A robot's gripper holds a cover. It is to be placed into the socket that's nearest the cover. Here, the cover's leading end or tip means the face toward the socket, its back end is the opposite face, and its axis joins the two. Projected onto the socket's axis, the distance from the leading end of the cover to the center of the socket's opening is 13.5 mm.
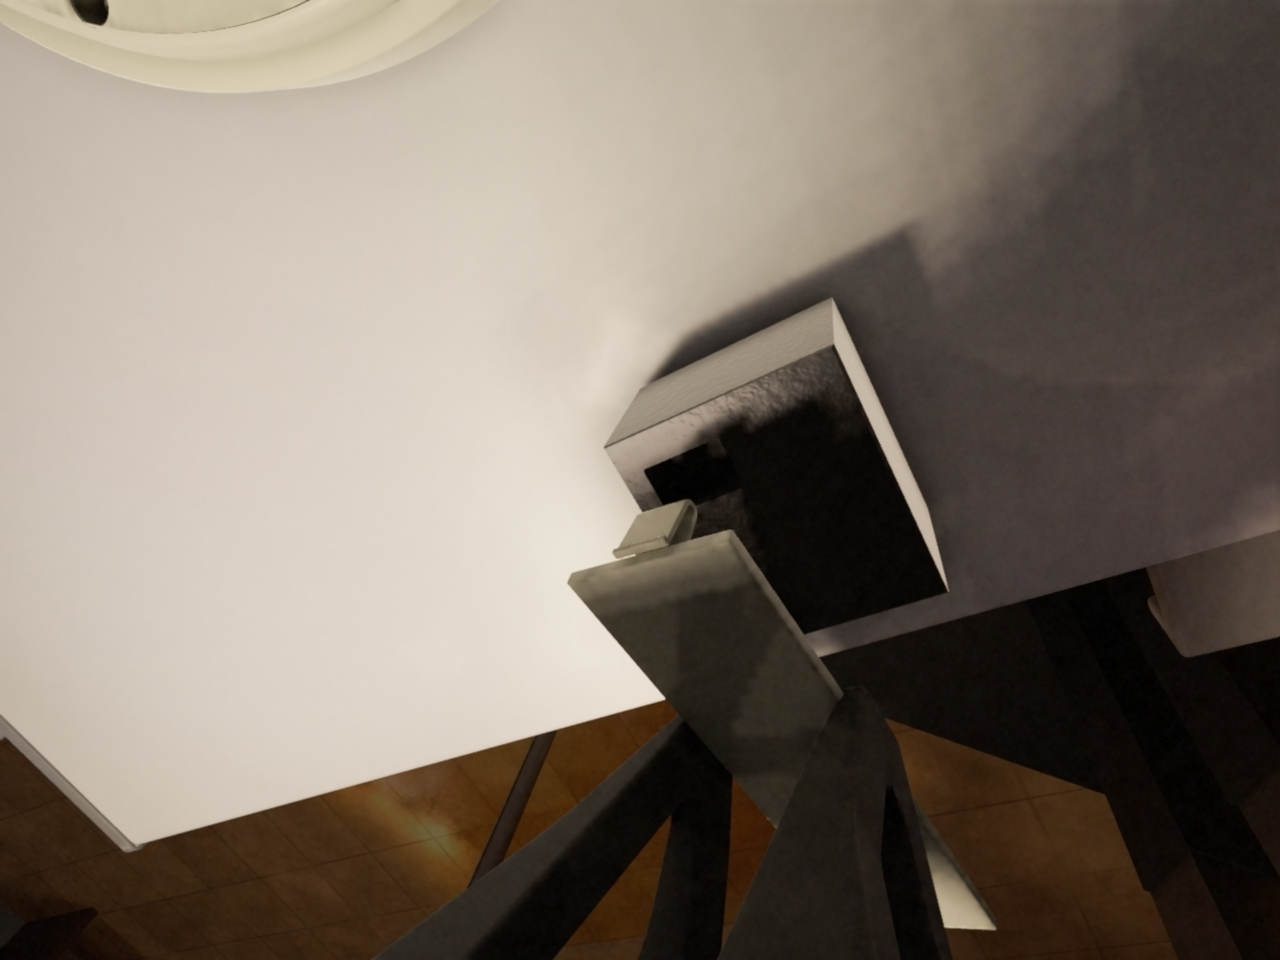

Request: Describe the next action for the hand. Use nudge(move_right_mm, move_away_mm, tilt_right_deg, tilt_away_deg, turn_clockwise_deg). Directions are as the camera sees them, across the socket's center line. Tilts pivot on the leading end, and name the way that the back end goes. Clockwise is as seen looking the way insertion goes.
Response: nudge(2.0, 0.5, 0, -14, 0)
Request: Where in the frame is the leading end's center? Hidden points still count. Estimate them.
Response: (668, 510)
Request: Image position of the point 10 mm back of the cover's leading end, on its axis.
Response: (651, 555)
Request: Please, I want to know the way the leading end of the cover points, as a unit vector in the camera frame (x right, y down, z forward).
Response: [0.27, -0.63, 0.73]
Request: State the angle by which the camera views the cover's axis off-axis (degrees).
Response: 44.6
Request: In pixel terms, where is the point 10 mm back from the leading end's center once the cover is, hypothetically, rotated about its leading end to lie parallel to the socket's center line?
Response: (656, 543)
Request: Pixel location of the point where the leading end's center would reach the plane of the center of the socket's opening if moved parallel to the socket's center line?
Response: (682, 472)
